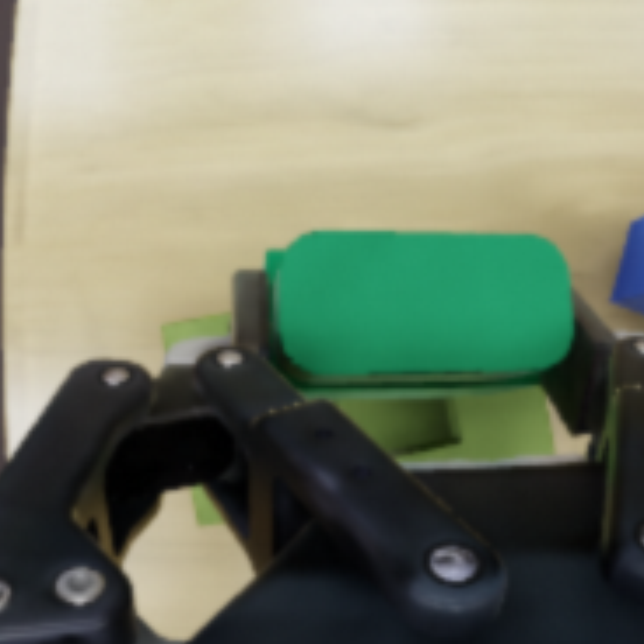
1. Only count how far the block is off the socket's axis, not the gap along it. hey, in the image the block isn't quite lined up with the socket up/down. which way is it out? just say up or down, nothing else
up

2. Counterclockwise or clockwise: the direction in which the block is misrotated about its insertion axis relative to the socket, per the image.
clockwise

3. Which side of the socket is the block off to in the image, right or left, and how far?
Right, 10.6 mm

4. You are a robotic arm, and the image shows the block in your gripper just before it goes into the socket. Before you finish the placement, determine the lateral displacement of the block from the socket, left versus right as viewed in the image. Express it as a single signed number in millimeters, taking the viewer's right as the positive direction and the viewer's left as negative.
+10.6 mm

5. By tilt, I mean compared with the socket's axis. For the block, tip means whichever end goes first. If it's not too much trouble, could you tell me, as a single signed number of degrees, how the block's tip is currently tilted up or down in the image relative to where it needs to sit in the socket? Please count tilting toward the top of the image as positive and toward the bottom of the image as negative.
-6°

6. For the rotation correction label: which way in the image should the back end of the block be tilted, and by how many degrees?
Left, 7°
